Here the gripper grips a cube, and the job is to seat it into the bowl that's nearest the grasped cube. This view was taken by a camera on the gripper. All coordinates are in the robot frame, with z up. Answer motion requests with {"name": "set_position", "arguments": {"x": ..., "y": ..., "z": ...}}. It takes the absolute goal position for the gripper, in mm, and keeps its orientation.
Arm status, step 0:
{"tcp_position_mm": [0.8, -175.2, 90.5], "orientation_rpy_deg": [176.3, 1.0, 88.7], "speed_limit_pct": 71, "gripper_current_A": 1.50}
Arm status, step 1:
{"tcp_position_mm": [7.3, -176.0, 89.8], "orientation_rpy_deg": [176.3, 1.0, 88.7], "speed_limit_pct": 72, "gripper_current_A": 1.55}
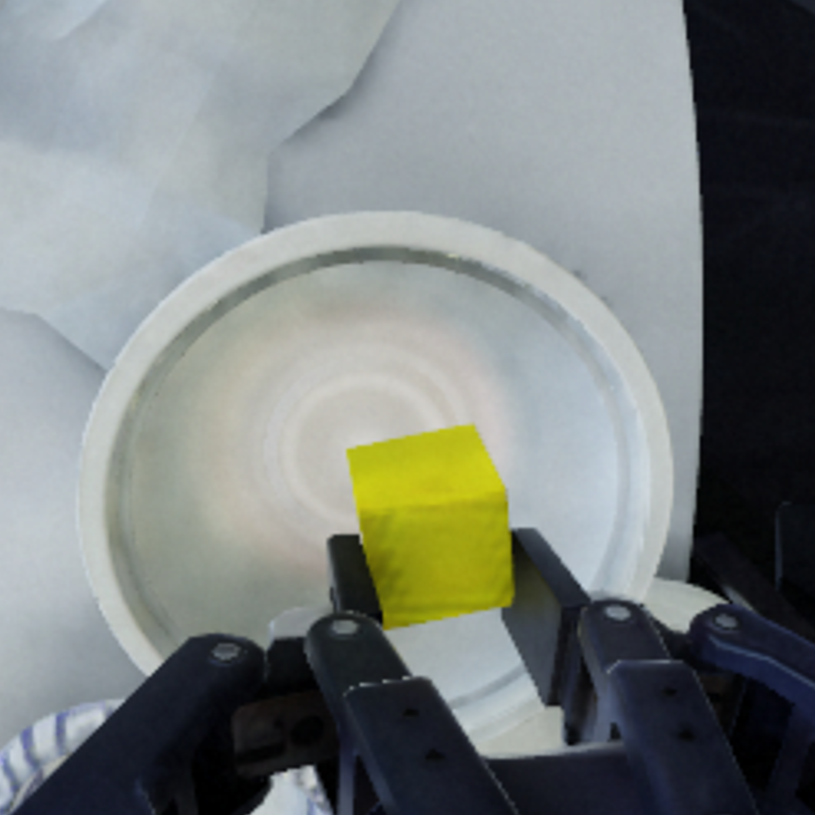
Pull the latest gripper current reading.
1.55 A
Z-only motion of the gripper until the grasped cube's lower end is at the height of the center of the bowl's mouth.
{"name": "set_position", "arguments": {"x": 7.3, "y": -176.0, "z": 77.1}}
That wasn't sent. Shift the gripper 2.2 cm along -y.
{"name": "set_position", "arguments": {"x": 7.3, "y": -198.0, "z": 89.8}}
